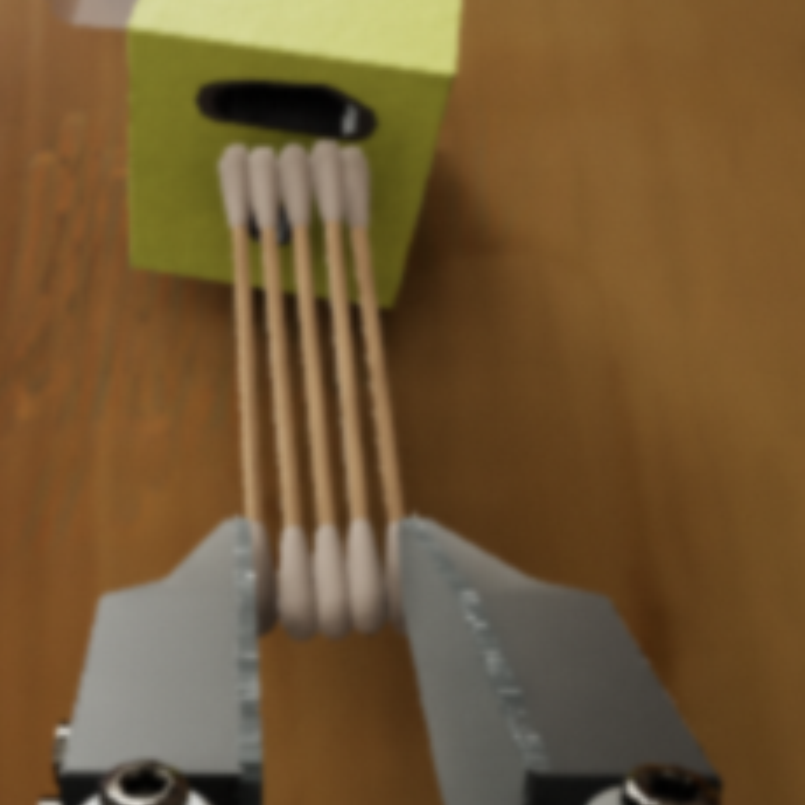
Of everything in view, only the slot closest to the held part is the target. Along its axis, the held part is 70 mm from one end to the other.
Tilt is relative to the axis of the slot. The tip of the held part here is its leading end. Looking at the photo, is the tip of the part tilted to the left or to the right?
To the left.
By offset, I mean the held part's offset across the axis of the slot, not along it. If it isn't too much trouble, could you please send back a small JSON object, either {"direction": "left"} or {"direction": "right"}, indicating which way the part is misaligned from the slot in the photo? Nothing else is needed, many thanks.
{"direction": "right"}
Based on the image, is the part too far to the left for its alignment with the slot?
No
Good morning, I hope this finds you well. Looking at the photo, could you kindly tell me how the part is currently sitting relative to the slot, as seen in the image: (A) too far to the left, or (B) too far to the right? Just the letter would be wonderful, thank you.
B
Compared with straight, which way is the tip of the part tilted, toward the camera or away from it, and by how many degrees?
Toward the camera, 13°
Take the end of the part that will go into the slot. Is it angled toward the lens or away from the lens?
Toward the lens
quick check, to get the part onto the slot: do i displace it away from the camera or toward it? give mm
toward the camera, 1 mm
